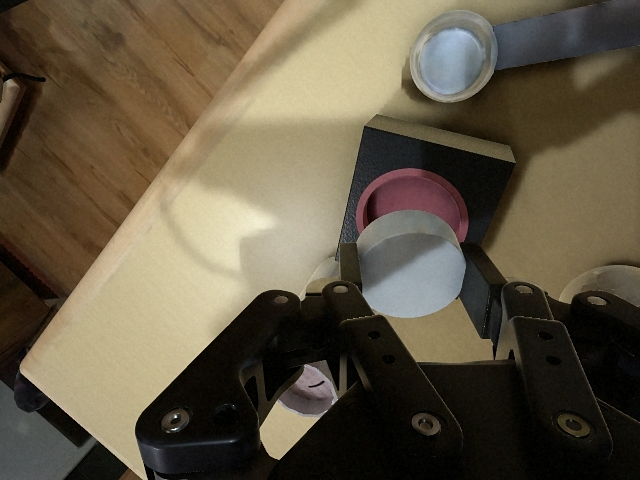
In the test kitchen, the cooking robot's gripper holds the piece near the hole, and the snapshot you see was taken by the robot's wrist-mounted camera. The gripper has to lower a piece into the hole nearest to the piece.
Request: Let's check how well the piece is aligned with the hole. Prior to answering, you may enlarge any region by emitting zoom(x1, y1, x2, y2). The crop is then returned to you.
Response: zoom(300, 130, 540, 370)
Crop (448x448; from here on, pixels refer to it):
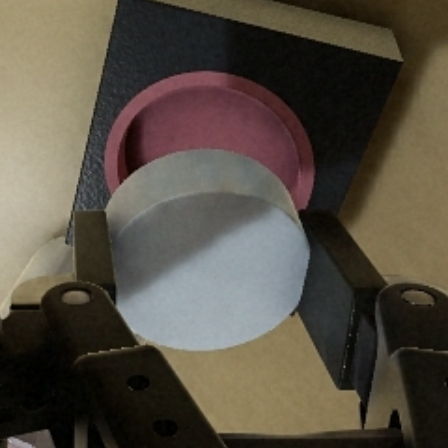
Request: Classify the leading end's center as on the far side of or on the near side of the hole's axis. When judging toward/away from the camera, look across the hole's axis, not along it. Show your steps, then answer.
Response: Leading end at (196, 231), hole at (204, 171)
Gap along the axis ≈ 40.9 mm
Pushed straight in, it lands at (215, 162)
Its miss has a component of 12.0 px to the near side
Scale that way ≈ 3.29 px/mm
Offset = 12.0 / 3.29 = 3.6 mm
So: near side
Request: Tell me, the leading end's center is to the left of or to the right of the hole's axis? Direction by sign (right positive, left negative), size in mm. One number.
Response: 2.1
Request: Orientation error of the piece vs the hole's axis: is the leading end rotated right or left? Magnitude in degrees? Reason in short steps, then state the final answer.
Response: Leading end at (196, 231)
10 mm back along its center line: (202, 258)
If it were straight, that would be at (190, 253)
The difference has a component of 12.7 px right
At about 4.66 px/mm, that's 12.7 / 4.66 = 2.7 mm
Its rear end leans asin(2.7 / 10) = 16° that way, so its leading end points left
So: left, 16°
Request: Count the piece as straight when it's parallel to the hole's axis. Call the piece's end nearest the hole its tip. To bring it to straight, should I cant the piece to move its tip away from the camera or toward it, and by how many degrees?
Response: Tip away from the camera, 4°
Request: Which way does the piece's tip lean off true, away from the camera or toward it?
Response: Toward
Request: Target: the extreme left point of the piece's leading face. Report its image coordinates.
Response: (101, 219)
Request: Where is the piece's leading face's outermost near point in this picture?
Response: (222, 149)
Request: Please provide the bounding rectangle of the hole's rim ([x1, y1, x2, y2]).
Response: [117, 85, 299, 249]
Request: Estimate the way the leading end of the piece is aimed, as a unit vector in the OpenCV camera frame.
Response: [0.05, -0.56, 0.83]
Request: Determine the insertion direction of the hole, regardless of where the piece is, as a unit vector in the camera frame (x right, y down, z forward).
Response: [0.31, -0.44, 0.84]
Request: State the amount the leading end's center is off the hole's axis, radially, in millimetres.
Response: 4.2 mm
